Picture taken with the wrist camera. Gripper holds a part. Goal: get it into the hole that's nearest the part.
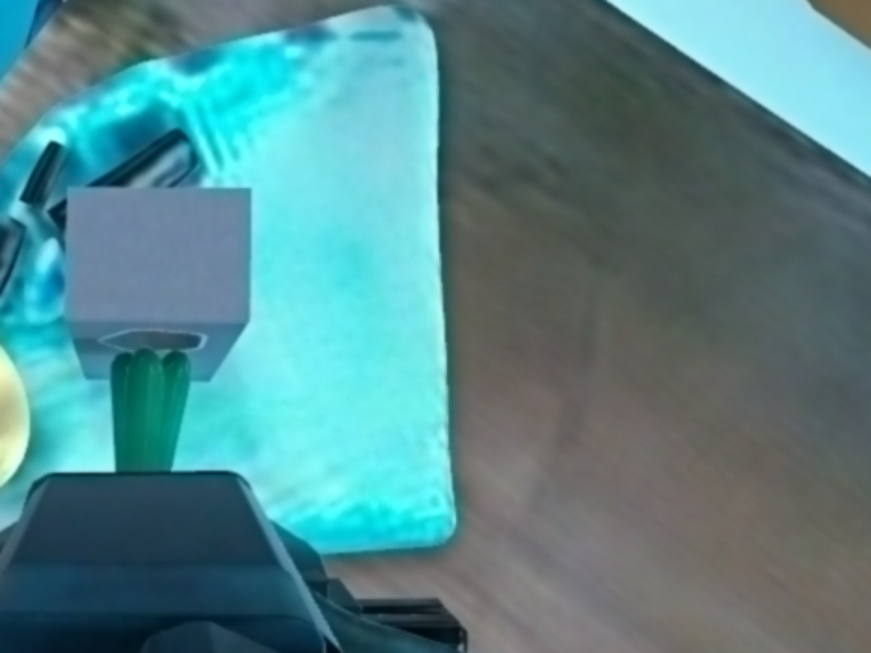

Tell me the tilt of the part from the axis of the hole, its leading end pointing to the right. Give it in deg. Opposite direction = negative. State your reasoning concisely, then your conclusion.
Leading end at (153, 351)
20 mm back along its center line: (149, 444)
If it were straight, that would be at (151, 444)
The difference has a component of 2.2 px to the left
At about 4.72 px/mm, that's 2.2 / 4.72 = 0.5 mm
Its back end leans asin(0.5 / 20) = 1° that way, so its leading end points to the right
Answer: 1
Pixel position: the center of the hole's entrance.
(154, 341)
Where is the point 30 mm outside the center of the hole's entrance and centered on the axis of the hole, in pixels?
(151, 483)
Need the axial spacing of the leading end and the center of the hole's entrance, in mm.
1.6
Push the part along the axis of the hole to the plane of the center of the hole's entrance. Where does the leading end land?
(153, 344)
